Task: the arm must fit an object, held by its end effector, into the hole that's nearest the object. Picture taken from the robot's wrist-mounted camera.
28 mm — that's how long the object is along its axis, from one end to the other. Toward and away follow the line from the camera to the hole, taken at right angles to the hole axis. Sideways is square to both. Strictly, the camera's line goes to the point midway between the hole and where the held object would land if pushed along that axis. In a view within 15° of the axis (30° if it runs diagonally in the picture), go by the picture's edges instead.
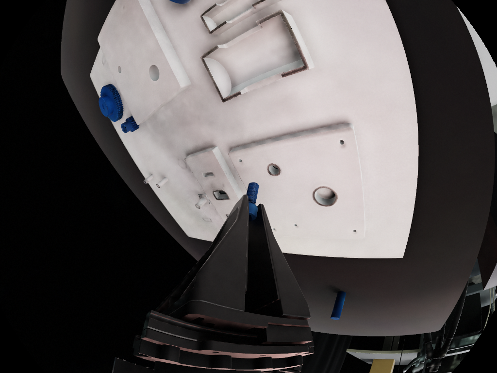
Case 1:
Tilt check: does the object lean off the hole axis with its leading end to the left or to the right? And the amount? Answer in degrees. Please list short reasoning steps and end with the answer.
Leading end at (253, 185)
10 mm back along its center line: (251, 195)
If it were straight, that would be at (247, 193)
The difference has a component of 4.3 px to the right
At about 1.38 px/mm, that's 4.3 / 1.38 = 3.1 mm
Its back end leans asin(3.1 / 10) = 18° that way, so its leading end points to the left
Answer: 18° left
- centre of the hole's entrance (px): (273, 170)
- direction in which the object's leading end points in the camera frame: [0.18, -0.75, 0.63]
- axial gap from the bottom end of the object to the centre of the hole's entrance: 26.4 mm
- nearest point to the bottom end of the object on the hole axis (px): (260, 188)
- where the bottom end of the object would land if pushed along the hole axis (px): (267, 167)
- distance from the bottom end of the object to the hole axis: 6.0 mm
